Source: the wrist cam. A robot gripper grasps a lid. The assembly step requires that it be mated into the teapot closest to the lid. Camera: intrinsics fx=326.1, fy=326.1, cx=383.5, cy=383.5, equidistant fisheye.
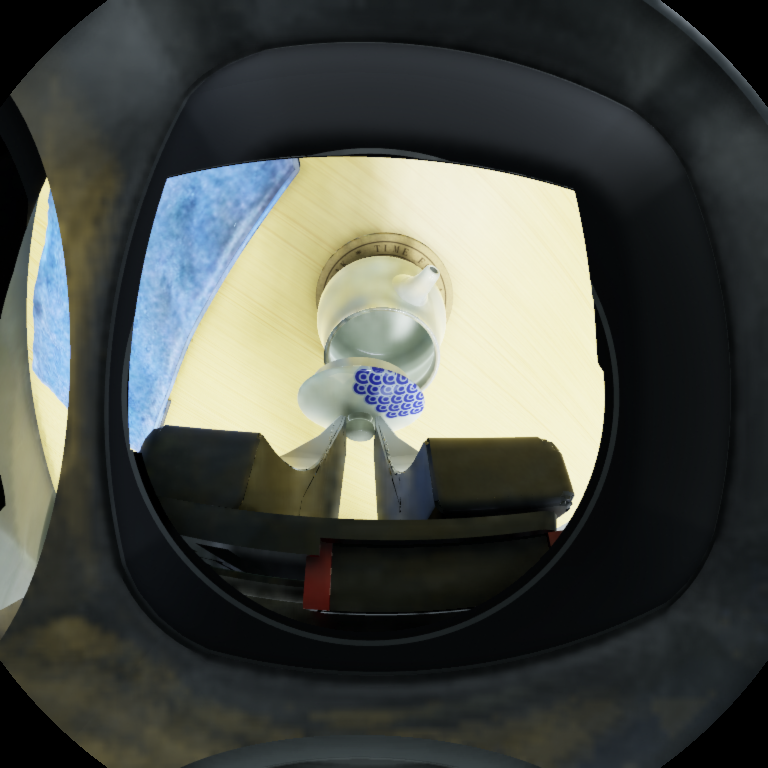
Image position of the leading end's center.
[361, 387]
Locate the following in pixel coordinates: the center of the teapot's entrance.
[382, 361]
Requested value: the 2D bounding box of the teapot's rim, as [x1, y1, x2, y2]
[327, 311, 435, 403]
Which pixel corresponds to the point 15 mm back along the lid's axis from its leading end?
[360, 412]
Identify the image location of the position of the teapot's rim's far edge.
[379, 404]
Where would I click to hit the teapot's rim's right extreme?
[436, 363]
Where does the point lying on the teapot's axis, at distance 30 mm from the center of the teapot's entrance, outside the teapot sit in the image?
[382, 397]
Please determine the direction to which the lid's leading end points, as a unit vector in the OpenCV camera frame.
[0.00, -0.82, 0.58]
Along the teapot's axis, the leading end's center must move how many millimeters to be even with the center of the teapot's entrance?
11.8 mm
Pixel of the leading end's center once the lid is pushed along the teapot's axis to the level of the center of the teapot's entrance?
[362, 374]
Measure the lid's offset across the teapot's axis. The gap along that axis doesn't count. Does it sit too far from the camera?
Yes.
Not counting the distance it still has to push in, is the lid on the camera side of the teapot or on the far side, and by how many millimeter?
On the far side, 8.5 mm.
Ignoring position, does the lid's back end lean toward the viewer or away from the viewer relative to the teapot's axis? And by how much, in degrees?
away, 18.4°
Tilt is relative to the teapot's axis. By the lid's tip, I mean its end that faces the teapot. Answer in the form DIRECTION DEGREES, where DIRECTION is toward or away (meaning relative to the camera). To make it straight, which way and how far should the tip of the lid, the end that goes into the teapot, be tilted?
away 18.4
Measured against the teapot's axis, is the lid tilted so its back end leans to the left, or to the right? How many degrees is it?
0.0°
